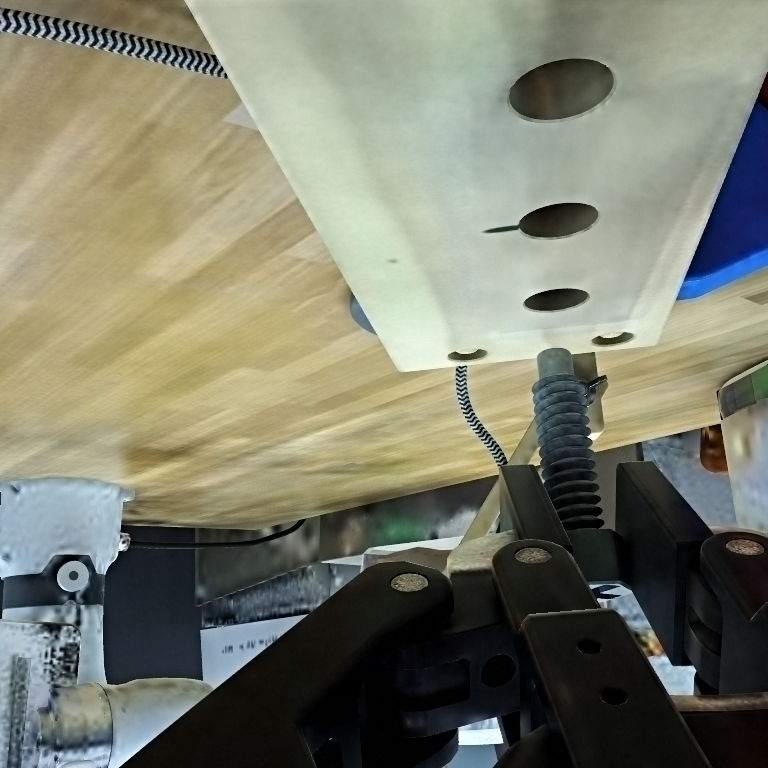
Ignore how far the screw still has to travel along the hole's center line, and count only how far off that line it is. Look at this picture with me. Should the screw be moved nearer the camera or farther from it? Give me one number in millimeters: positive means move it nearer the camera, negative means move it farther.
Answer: -3.3 mm
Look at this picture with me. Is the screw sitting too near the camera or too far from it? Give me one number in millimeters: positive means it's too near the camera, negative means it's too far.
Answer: +3.3 mm
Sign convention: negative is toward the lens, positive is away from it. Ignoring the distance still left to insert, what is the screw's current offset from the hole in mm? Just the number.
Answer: -3.3
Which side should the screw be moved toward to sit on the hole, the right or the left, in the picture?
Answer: right
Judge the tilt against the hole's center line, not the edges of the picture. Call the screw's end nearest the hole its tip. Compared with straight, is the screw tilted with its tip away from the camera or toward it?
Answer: It's tilted with its tip away from the camera.
